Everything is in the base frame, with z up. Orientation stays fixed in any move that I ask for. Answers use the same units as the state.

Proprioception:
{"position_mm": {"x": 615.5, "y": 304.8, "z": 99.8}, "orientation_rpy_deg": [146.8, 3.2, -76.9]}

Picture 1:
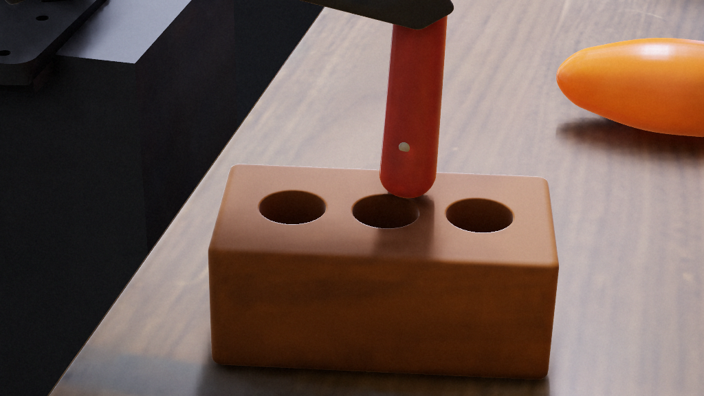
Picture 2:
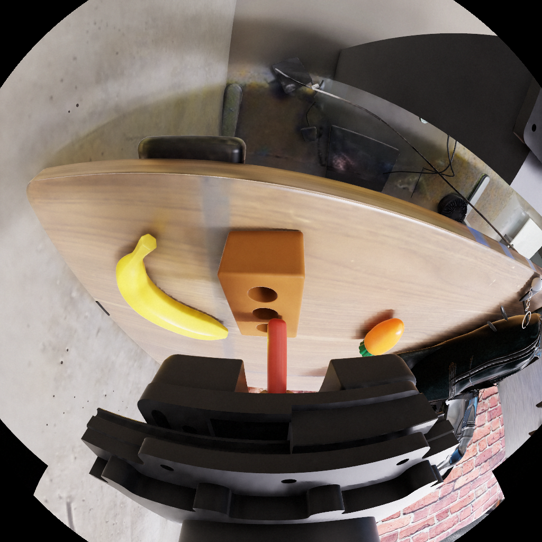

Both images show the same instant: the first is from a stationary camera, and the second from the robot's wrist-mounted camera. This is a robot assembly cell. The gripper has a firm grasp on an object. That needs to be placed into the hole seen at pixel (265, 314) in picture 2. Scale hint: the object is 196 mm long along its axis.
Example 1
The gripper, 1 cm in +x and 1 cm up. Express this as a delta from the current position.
{"x": 10.0, "y": 0.0, "z": 10.0}
